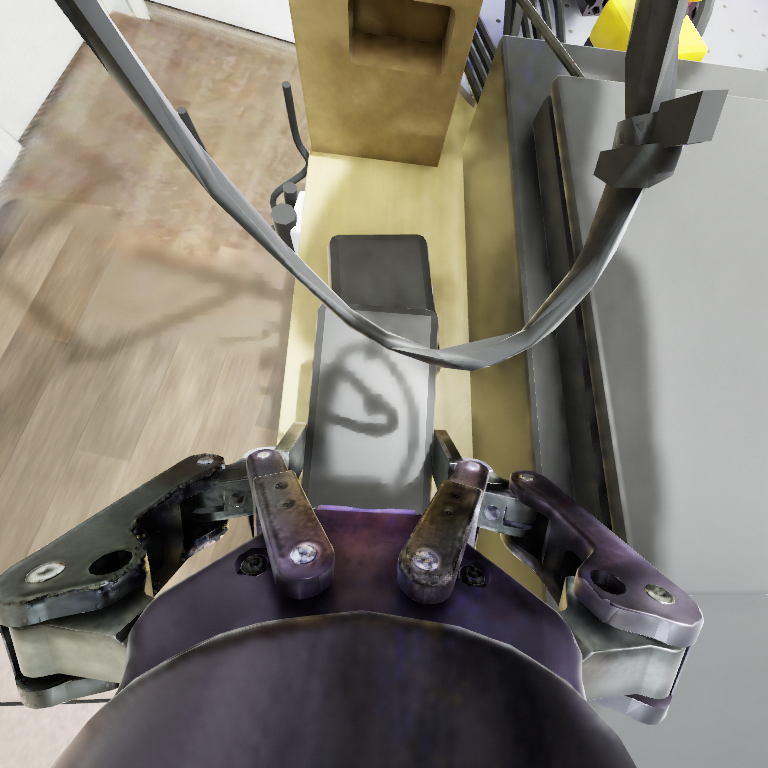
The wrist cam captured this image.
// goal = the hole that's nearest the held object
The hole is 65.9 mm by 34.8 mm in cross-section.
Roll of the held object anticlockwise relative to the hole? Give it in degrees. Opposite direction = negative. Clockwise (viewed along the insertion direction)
2
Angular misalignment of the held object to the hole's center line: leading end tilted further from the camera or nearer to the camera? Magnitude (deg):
nearer, 5°
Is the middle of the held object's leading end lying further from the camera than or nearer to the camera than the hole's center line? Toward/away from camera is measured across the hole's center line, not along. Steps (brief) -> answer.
Leading end at (378, 314), hole at (399, 37)
Gap along the axis ≈ 184.3 mm
Pushed straight in, it lands at (396, 73)
Its miss has a component of 35.9 px further from the camera
Scale that way ≈ 1.87 px/mm
Offset = 35.9 / 1.87 = 19.2 mm
Answer: further
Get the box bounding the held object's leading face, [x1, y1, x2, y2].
[319, 298, 438, 326]
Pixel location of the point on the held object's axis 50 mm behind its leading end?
(372, 400)
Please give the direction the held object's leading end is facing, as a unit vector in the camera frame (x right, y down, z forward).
[0.07, -0.99, 0.13]
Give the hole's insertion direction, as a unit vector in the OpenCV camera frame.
[0.07, -0.97, 0.22]
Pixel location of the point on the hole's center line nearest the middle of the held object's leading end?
(380, 297)
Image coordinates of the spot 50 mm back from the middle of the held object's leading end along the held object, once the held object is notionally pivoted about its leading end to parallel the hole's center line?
(372, 399)
